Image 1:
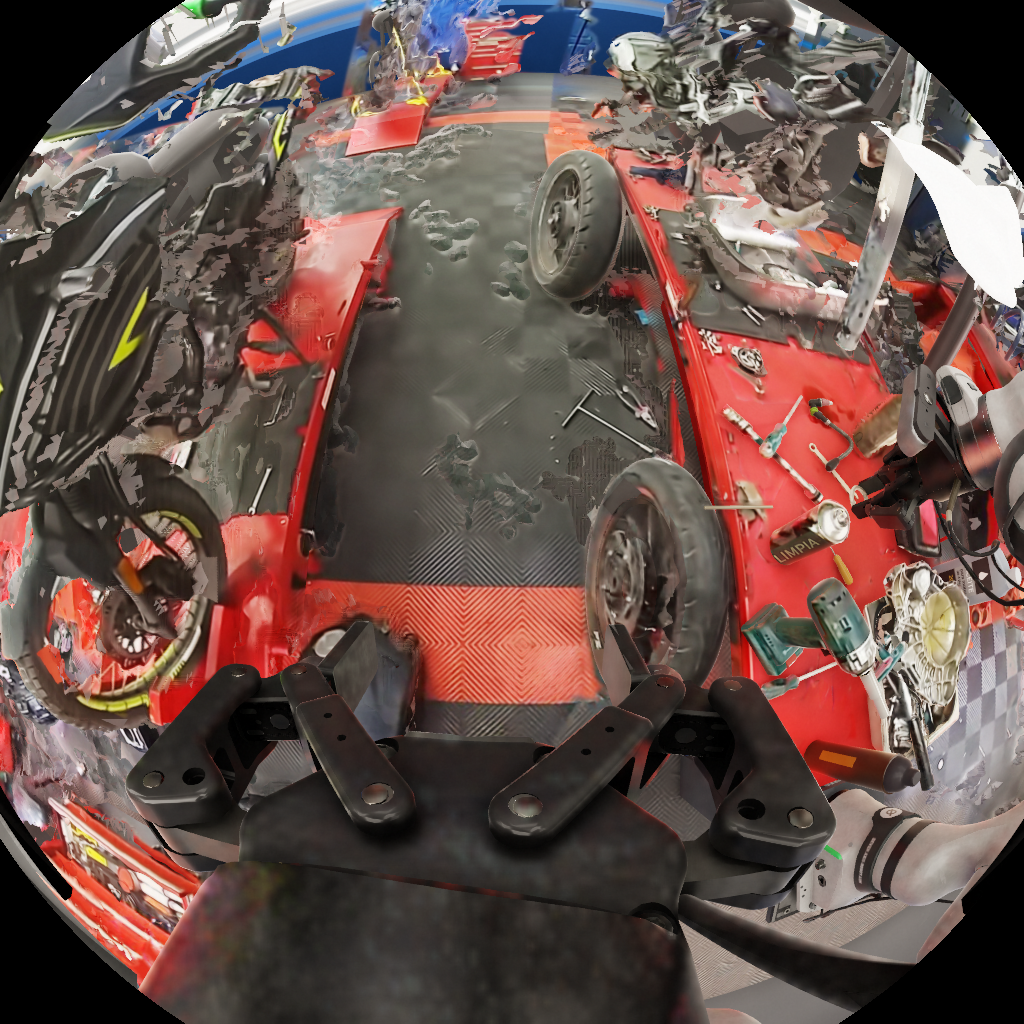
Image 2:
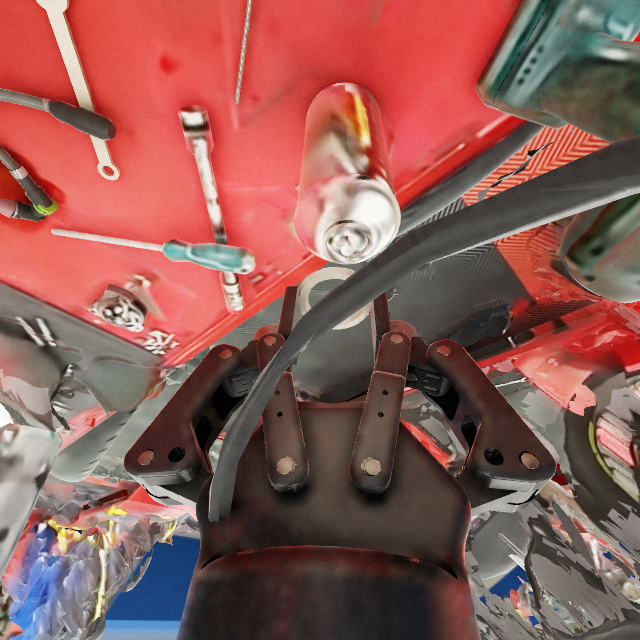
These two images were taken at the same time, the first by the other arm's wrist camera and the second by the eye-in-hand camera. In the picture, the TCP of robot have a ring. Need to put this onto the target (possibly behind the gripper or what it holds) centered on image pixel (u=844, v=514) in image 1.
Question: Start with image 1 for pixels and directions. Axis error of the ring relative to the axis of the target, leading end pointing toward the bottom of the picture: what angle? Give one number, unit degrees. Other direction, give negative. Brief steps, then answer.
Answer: Leading end at (858,500)
10 mm back along its center line: (863,498)
If it were straight, that would be at (862,498)
The difference has a component of 0.9 px toward the bottom of the picture
At about 0.76 px/mm, that's 0.9 / 0.76 = 1.2 mm
Its tail end leans asin(1.2 / 10) = 7° that way, so its leading end points toward the top of the picture
So: -7

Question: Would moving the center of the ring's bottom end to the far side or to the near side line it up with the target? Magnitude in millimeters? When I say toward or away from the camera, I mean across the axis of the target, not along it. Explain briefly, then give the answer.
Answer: Image 1: leading end at (858,500), target at (844,514)
Image 2: leading end at (335,296), target at (347,250)
Let g be the gap along the axis, d the offset away from image 1's camera, and s the offset downward in image 1
s ≈ -7.7 mm
In image 1 it looks 25.9 mm out along the axis: 0.73 g + 0.69 d + 0.01 s = 25.9
In image 2 it looks 23.9 mm out along the axis: 0.65 g - 0.41 d - 0.64 s = 23.9
Solving: g = 31.7 mm, d = 4.1 mm
So: near side, 4.1 mm

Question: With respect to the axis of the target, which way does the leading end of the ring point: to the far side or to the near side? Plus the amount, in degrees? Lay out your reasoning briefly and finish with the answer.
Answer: If it were straight, the ring would be seen about 49° from end-on
It's seen about 54° from end-on
Its tail end leans 54 - 49 = 5° to the far side, so its leading end points to the near side
So: near side, 5 deg

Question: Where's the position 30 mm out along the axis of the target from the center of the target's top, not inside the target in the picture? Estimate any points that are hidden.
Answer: (858,507)

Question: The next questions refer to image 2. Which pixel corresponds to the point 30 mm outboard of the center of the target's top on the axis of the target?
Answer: (349,287)

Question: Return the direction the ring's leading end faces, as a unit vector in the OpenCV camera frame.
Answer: [0.04, -0.68, 0.73]

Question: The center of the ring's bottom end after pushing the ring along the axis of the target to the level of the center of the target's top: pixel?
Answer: (335,256)

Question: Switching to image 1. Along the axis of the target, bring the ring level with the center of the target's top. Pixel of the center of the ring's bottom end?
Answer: (844,509)

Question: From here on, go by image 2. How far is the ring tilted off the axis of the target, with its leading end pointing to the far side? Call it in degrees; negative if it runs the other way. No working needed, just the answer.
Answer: 8

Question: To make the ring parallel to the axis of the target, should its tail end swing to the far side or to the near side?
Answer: far side
